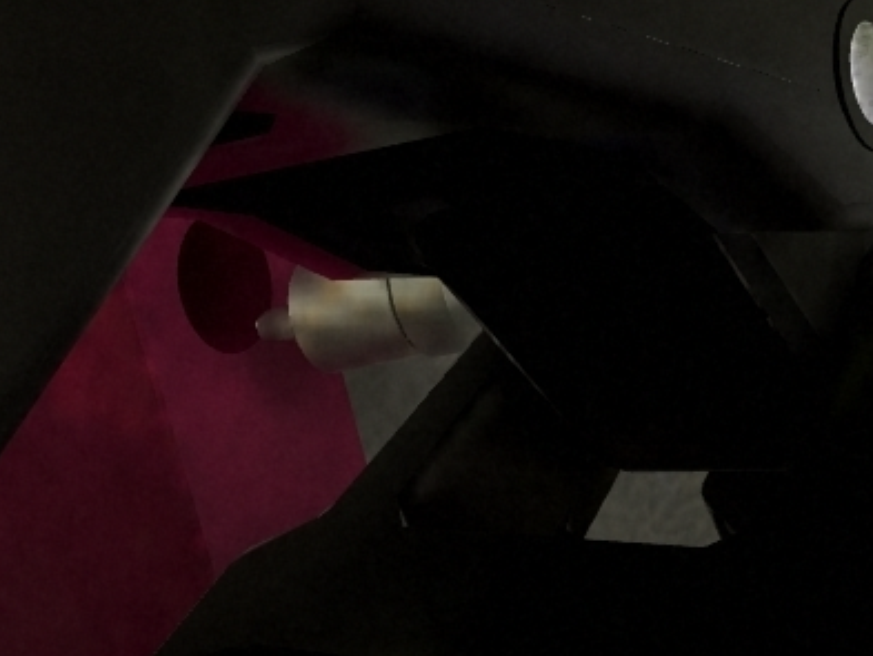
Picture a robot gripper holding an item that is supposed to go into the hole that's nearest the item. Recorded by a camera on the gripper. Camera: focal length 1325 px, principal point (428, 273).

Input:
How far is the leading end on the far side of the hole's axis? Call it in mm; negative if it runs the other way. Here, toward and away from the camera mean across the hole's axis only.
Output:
1.2
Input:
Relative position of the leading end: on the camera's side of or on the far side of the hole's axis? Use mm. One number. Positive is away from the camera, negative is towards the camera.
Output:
1.2
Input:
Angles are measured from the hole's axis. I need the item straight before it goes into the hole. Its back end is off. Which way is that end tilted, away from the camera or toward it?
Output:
Away from the camera.
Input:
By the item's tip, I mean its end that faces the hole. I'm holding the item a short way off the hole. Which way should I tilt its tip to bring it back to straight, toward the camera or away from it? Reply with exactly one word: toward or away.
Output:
away
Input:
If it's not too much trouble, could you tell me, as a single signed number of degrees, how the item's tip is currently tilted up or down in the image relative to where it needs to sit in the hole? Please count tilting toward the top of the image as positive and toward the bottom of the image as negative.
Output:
-4°
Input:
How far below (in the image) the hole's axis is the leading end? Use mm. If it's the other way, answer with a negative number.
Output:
5.2
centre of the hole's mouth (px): (226, 282)
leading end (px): (259, 329)
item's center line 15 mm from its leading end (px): (387, 300)
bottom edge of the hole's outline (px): (237, 353)
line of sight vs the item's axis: 55 deg
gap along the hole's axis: 2.3 mm
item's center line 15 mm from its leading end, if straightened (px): (383, 311)
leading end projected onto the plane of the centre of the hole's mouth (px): (242, 331)
